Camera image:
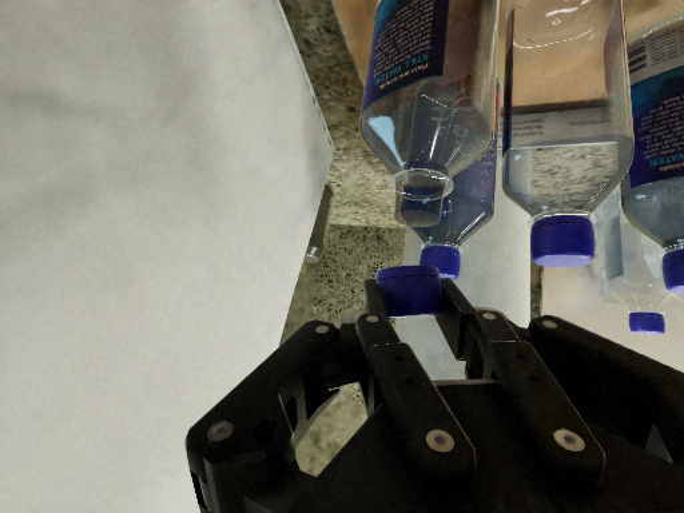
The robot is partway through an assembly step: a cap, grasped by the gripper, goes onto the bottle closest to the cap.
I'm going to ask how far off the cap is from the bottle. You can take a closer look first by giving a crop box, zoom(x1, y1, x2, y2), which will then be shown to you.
zoom(350, 130, 540, 320)
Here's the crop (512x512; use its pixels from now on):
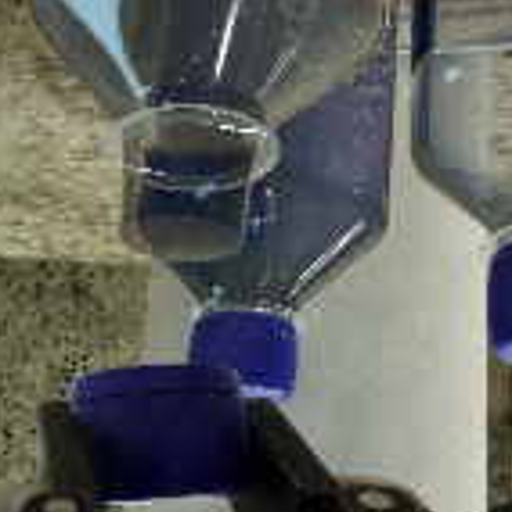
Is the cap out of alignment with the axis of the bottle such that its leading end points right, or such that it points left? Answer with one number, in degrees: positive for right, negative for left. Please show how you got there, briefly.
Leading end at (152, 376)
20 mm back along its center line: (161, 490)
If it were straight, that would be at (141, 488)
The difference has a component of 20.3 px right
At about 5.93 px/mm, that's 20.3 / 5.93 = 3.4 mm
Its back end leans asin(3.4 / 20) = 10° that way, so its leading end points left
Final answer: -10
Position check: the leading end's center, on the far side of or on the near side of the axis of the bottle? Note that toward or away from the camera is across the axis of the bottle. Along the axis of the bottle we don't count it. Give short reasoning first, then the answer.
Leading end at (152, 376), bottle at (180, 240)
Gap along the axis ≈ 28.0 mm
Pushed straight on, it lands at (167, 231)
Its miss has a component of 7.6 px to the near side
Scale that way ≈ 2.07 px/mm
Offset = 7.6 / 2.07 = 3.7 mm
Final answer: Near side
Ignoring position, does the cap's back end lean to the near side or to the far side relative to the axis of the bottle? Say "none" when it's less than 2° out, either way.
Far side
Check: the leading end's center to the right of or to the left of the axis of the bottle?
Left
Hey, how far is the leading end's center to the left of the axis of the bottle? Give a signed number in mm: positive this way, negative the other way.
2.5
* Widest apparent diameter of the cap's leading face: 168 px
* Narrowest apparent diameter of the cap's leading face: 24 px
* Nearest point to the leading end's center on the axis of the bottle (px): (166, 383)
